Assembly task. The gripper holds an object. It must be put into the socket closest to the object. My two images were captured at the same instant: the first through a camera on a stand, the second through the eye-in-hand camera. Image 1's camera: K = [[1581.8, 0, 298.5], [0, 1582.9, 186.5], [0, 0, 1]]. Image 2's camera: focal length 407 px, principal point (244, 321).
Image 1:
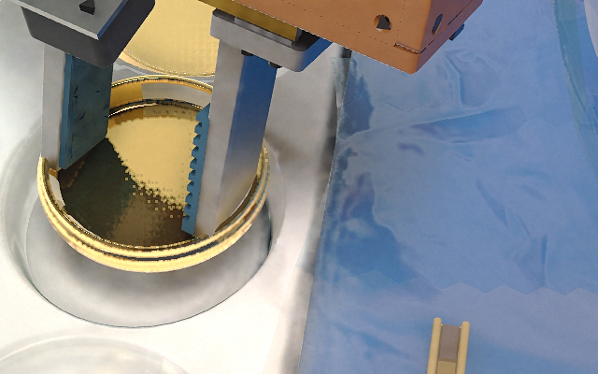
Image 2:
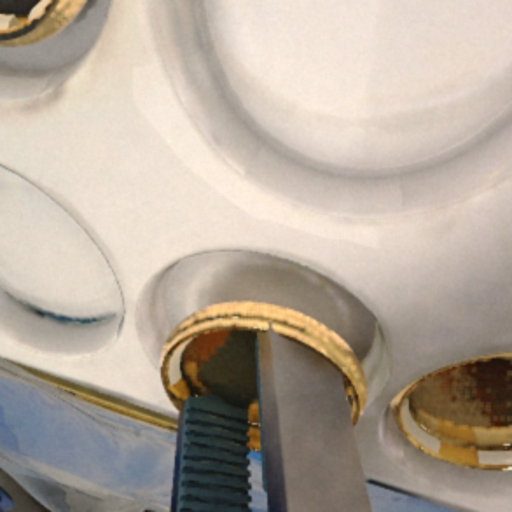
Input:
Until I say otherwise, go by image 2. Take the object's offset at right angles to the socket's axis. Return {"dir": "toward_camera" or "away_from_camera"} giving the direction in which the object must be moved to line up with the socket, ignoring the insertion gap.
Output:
{"dir": "toward_camera"}
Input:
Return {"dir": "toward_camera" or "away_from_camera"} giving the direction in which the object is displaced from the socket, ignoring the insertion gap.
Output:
{"dir": "away_from_camera"}
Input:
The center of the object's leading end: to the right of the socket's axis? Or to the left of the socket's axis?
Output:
Right
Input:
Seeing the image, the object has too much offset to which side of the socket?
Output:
The right
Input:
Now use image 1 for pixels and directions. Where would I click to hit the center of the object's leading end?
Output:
(155, 181)
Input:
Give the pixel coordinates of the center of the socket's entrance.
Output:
(141, 199)
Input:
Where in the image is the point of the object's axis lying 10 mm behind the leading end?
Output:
(153, 160)
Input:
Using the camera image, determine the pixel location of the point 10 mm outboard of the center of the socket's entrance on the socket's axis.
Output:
(139, 179)
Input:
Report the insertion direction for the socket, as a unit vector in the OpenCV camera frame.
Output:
[0.00, 0.58, 0.81]
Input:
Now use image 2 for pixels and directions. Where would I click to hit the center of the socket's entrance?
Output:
(255, 355)
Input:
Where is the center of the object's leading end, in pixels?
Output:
(262, 374)
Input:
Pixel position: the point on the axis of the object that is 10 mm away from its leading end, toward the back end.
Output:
(256, 398)
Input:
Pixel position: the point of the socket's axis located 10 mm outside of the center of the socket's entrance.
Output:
(248, 378)
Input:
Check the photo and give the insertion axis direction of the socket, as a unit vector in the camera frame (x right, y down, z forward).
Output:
[0.25, -0.66, 0.71]
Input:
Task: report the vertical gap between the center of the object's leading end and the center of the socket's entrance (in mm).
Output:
4 mm
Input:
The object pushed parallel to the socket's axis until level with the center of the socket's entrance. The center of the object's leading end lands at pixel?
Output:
(265, 365)
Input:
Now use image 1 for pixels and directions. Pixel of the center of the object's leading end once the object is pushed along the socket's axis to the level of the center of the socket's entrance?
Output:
(156, 189)
